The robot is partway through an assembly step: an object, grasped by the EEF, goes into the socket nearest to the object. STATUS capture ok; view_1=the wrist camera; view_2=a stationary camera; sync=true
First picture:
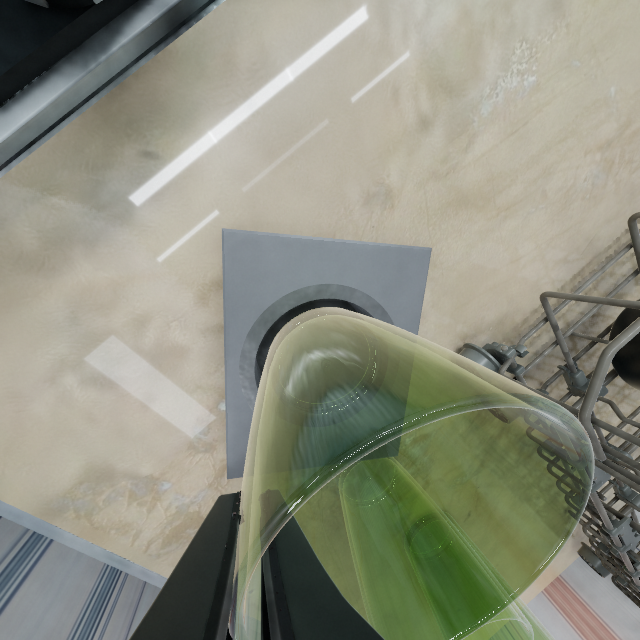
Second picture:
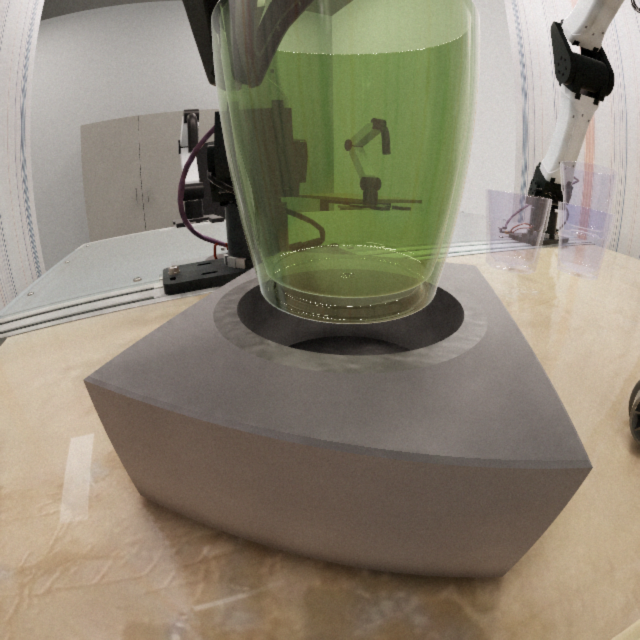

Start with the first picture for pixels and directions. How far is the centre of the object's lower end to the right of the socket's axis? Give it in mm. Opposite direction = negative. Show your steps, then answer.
Leading end at [324, 361], socket at [325, 366]
Gap along the axis ≈ 3.5 mm
Pushed straight in, it lands at [322, 358]
Its miss has a component of 3.0 px to the left
Scale that way ≈ 1.74 px/mm
Offset = 3.0 / 1.74 = 1.7 mm
=> -1.7

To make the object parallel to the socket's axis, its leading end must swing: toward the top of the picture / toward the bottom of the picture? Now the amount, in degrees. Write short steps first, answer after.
Leading end at [324, 361]
50 mm back along its center line: [360, 425]
If it were straight, that would be at [359, 416]
The difference has a component of 9.8 px toward the bottom of the picture
At about 2.44 px/mm, that's 9.8 / 2.44 = 4.0 mm
Its tail end leans asin(4.0 / 50) = 5° that way, so its leading end points toward the top of the picture
=> down, 5 degrees

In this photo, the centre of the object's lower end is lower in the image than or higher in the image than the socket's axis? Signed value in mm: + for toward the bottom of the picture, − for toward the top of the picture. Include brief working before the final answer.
Leading end at [324, 361], socket at [325, 366]
Gap along the axis ≈ 3.5 mm
Pushed straight in, it lands at [322, 358]
Its miss has a component of 8.5 px toward the top of the picture
Scale that way ≈ 1.66 px/mm
Offset = 8.5 / 1.66 = 5.1 mm
=> -5.1
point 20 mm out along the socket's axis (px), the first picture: [336, 383]
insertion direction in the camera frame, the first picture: [-0.24, -0.24, 0.94]
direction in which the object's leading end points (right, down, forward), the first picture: [-0.25, -0.31, 0.92]
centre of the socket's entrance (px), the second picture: [351, 298]
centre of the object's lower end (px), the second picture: [347, 283]
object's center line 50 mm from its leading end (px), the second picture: [349, 138]
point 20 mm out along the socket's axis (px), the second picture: [352, 240]
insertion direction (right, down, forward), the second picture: [0.01, 0.91, 0.41]
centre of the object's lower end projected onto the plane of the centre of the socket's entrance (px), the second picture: [347, 293]

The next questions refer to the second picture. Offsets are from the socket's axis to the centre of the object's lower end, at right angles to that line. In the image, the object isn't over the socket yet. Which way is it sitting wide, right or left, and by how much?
Left, 1.2 mm

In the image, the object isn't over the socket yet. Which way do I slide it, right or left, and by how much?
Right, 1.2 mm
